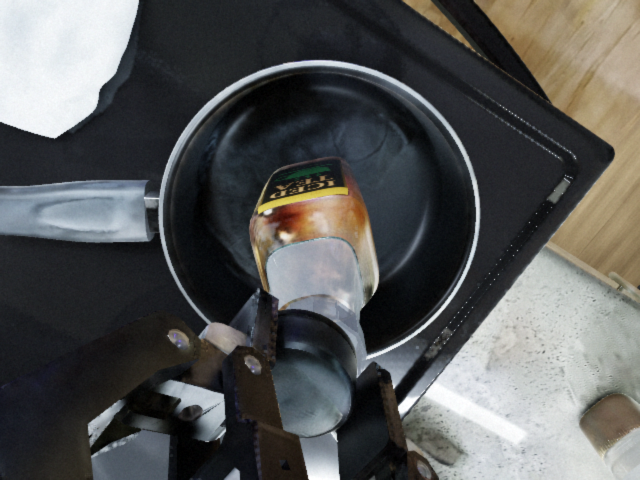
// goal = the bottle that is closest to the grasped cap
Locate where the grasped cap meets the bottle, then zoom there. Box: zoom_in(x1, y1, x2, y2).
zoom_in(240, 200, 460, 420)
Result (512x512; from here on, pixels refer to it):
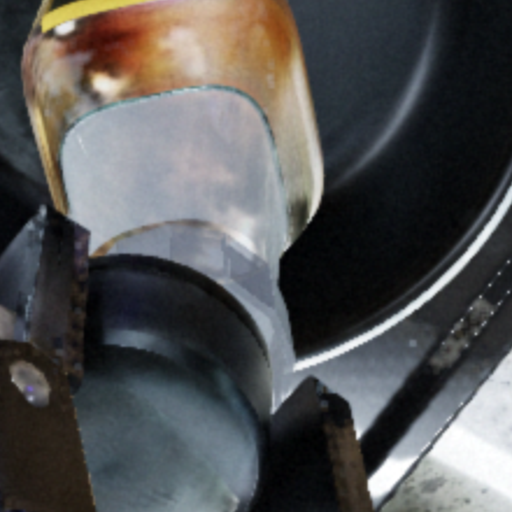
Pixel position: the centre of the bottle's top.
(181, 370)
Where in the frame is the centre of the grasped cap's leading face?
(143, 362)
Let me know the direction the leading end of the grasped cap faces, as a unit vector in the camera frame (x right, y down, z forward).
[0.08, -0.44, 0.89]
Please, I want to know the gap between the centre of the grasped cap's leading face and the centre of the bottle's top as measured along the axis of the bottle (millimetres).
5 mm
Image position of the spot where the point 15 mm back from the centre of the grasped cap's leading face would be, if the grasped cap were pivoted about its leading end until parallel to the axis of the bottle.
(140, 426)
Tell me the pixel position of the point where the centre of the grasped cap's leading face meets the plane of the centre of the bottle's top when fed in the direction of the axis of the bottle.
(144, 344)
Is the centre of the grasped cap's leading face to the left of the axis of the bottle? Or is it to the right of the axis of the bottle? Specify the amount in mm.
Left, 6 mm
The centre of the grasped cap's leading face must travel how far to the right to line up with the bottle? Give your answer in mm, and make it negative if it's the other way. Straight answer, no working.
+6
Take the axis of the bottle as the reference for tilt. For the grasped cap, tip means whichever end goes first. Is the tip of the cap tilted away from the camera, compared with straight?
No
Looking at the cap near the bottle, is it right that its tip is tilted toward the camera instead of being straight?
Yes
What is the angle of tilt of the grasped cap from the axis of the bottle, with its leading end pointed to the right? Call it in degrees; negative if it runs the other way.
+5
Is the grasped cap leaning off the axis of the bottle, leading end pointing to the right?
Yes
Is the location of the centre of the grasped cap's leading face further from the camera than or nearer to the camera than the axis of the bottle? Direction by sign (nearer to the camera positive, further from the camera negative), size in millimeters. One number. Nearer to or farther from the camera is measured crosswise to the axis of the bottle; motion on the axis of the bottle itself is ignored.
+5
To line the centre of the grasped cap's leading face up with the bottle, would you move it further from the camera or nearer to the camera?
Further
